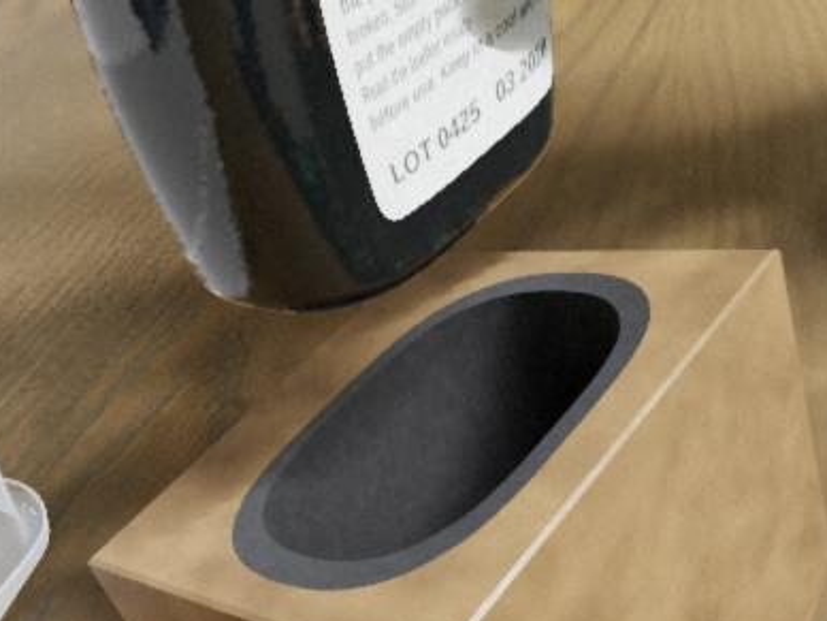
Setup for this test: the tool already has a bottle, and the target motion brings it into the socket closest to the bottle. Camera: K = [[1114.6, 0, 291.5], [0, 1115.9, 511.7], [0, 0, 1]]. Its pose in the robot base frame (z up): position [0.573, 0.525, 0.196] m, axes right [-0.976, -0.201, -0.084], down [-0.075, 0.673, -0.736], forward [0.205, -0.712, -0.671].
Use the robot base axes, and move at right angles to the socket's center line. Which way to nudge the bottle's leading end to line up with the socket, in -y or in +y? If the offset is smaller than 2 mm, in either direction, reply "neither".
+y

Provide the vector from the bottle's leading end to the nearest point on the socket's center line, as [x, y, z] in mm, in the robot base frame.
[1.1, 2.9, -0.2]

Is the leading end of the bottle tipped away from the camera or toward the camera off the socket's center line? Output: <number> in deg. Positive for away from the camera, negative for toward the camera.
5

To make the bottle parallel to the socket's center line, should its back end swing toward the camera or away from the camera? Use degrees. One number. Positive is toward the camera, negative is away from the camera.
-5

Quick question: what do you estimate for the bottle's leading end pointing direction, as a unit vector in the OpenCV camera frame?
[0.27, 0.74, 0.62]

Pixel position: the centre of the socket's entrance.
[442, 411]

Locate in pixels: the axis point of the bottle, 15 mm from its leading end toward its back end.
[353, 88]

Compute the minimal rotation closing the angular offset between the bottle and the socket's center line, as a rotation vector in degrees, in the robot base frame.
[3, 8, -1]

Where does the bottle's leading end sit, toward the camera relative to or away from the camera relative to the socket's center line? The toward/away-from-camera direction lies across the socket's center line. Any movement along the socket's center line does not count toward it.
away

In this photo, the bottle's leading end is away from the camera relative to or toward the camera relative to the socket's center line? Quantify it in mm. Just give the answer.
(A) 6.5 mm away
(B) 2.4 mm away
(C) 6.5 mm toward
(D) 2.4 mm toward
B

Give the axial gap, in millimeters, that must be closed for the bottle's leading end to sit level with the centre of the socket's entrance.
27.1 mm

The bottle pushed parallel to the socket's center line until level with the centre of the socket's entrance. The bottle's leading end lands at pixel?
[453, 397]

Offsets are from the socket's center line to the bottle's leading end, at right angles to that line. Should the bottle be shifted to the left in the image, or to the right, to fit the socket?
It should be shifted to the left.

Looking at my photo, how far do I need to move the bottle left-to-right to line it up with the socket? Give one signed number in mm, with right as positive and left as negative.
-1.9 mm

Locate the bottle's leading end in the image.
[383, 211]

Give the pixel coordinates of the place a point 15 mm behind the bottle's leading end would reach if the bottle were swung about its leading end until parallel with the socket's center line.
[337, 90]

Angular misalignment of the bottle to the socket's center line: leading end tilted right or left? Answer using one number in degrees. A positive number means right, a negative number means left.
-6

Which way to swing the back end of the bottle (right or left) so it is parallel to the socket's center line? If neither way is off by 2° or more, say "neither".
left

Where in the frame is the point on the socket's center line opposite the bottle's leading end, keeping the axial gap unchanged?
[370, 224]
